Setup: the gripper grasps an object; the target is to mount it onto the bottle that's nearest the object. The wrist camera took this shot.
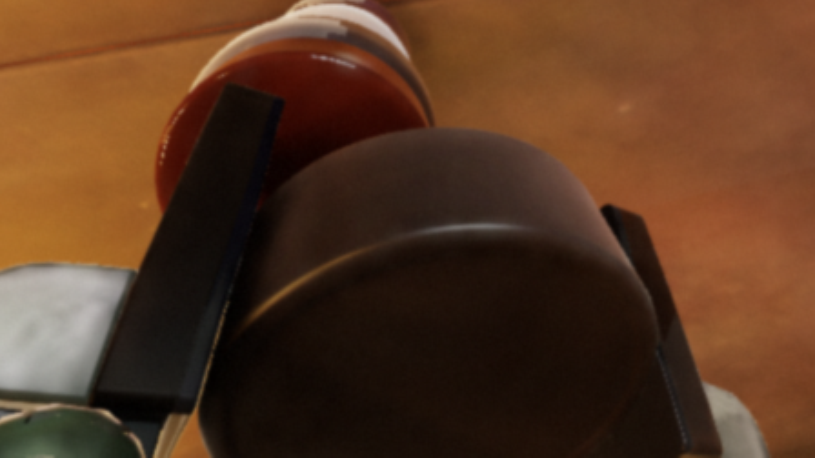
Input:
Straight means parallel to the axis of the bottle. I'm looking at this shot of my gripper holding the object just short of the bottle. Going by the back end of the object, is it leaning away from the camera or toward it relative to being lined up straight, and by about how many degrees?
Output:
Away from the camera, 12°
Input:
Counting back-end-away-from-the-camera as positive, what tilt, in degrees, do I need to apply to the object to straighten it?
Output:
-12 degrees
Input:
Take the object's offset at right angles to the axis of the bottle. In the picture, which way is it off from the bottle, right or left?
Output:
right
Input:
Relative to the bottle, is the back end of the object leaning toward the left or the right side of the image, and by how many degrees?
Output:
Toward the right side, 3 degrees
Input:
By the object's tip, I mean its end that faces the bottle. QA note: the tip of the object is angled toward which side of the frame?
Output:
Left
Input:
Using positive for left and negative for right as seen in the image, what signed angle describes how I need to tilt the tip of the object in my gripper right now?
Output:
-3°
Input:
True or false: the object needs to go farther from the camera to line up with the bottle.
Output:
False
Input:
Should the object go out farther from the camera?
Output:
No
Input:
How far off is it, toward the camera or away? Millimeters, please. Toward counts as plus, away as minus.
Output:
-7 mm
